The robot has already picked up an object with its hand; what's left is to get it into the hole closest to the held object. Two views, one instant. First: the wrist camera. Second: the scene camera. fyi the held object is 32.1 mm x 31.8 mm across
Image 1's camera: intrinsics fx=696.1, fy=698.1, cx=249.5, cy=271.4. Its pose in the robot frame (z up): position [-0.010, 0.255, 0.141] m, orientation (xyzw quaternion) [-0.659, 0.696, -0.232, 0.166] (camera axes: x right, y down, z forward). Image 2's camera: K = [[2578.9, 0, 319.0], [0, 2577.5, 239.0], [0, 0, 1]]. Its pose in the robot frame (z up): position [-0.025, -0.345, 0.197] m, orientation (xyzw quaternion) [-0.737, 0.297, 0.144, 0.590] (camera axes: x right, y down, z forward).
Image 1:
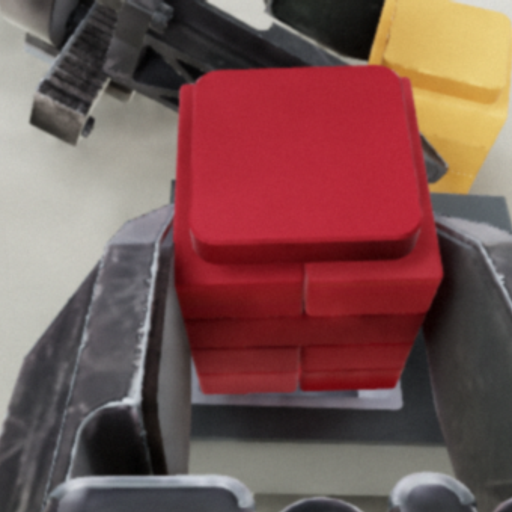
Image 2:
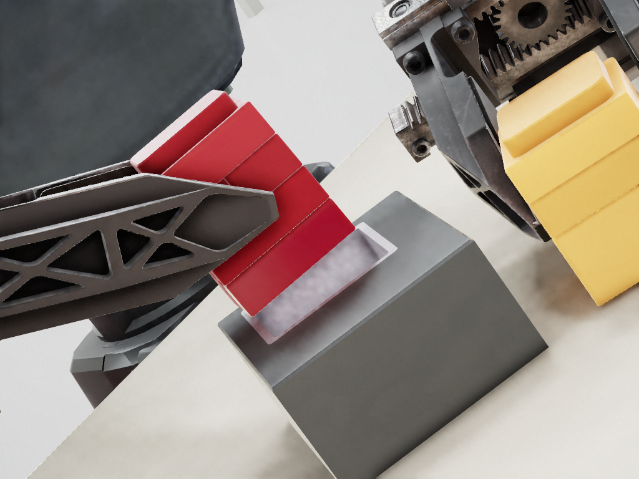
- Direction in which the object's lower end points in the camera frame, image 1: [0.03, 0.49, 0.87]
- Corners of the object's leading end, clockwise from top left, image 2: [234, 304], [334, 219], [356, 228], [252, 318]
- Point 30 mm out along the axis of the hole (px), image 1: [317, 210]

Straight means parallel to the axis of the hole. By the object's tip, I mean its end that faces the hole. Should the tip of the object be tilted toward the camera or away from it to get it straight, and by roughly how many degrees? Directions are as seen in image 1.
Toward the camera, 5°

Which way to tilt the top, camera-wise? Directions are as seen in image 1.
Away from the camera.
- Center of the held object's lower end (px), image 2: [294, 267]
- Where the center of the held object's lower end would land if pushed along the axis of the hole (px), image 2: [308, 287]

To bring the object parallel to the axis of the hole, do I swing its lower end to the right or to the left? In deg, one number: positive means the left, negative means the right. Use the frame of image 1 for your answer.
+5

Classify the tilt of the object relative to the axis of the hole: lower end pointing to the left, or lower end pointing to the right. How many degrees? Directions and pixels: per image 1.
5° right
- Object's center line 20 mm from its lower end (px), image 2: [240, 202]
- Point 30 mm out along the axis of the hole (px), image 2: [244, 180]
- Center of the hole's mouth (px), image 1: [291, 311]
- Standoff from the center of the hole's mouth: 6 mm
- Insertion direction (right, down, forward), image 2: [0.56, 0.78, 0.26]
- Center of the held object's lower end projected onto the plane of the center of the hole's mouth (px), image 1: [289, 322]
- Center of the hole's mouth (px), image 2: [317, 281]
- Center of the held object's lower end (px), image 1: [294, 306]

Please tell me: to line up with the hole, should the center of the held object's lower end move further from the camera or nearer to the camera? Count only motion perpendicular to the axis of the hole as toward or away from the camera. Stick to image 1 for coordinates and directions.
Further

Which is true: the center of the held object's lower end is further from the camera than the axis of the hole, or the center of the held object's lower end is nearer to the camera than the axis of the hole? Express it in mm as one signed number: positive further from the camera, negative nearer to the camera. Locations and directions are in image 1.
-2
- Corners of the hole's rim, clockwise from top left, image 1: [204, 234], [372, 241], [390, 398], [197, 392]

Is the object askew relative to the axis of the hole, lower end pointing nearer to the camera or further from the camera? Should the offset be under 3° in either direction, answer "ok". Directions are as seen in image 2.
Nearer

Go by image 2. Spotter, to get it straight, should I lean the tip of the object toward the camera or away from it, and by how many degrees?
Away from the camera, 6°
